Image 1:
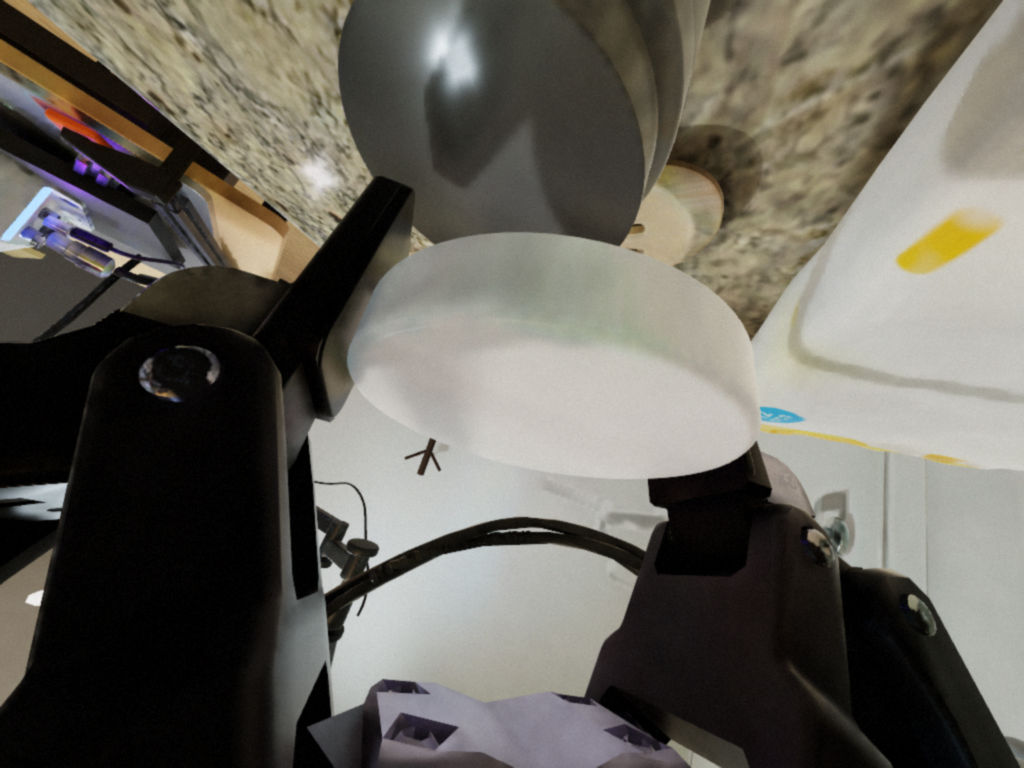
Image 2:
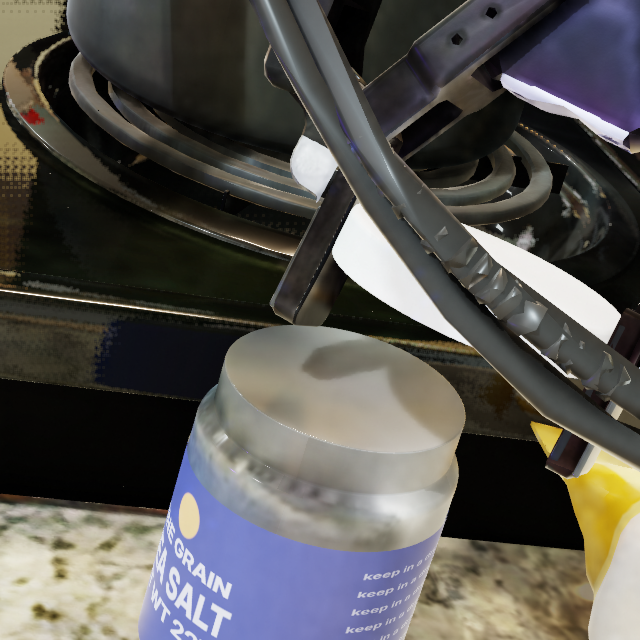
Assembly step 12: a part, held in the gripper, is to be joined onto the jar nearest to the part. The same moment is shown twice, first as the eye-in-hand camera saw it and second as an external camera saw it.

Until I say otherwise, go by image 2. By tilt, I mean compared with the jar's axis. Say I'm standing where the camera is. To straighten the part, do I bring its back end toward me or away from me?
Toward
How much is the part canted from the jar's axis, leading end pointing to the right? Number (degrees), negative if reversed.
-7
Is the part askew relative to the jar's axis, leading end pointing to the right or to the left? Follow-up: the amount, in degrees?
7 deg left
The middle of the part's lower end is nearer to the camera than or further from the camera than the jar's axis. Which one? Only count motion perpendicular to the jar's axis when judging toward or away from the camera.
nearer
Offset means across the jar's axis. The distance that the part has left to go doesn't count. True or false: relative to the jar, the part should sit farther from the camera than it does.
True
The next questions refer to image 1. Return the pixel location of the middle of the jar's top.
(488, 190)
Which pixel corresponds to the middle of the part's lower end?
(541, 378)
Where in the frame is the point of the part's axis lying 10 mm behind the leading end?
(532, 427)
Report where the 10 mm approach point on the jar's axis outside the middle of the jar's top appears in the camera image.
(470, 230)
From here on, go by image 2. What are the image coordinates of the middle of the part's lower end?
(468, 308)
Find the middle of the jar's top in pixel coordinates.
(346, 383)
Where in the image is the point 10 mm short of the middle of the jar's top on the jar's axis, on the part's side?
(356, 346)
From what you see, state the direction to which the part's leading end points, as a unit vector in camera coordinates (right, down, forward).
[-0.38, 0.89, 0.26]
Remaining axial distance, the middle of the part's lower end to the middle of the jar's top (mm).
31 mm
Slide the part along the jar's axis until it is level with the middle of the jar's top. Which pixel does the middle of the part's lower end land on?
(430, 428)
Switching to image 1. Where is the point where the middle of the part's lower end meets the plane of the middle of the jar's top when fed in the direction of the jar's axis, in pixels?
(583, 251)
